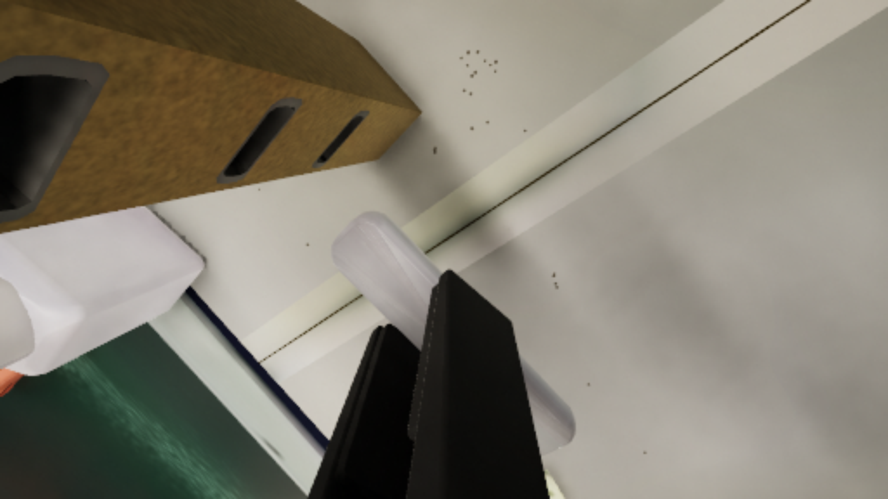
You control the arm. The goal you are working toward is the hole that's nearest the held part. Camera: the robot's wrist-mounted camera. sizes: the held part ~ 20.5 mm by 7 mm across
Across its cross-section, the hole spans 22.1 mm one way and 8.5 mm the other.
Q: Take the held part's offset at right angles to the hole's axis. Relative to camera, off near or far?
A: Far
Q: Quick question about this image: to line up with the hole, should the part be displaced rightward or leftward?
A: It should be displaced leftward.
